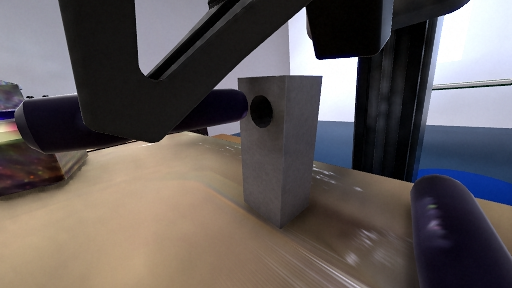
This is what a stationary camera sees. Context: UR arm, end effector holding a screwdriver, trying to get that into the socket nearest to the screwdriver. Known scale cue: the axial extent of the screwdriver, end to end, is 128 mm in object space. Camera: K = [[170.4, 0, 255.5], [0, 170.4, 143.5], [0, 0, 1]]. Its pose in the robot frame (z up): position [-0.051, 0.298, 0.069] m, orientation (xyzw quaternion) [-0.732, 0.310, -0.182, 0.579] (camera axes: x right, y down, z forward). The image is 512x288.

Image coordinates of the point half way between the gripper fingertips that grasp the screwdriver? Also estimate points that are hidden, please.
(120, 130)

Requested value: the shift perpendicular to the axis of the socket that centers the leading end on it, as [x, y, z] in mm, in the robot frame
[0.0, 1.1, -4.4]

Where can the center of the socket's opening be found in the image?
(260, 112)

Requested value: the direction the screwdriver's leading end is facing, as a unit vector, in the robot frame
[1.00, -0.01, 0.01]

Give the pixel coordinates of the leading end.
(241, 104)

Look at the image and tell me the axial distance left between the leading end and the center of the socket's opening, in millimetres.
11.4

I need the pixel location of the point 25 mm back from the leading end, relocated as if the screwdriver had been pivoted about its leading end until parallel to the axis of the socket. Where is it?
(179, 112)

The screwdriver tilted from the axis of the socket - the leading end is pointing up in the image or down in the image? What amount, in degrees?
1° up

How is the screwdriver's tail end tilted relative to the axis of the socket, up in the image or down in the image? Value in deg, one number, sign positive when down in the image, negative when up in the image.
1

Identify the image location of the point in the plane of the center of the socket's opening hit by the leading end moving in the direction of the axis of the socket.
(261, 102)

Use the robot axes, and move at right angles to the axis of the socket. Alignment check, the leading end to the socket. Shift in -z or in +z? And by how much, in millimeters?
4.4 mm -z

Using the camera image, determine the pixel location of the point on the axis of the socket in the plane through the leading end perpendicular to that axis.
(241, 115)

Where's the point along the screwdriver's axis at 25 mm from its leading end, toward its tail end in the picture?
(179, 113)

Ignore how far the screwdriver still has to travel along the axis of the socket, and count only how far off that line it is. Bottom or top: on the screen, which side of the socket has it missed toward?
top

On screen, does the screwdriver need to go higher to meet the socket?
No
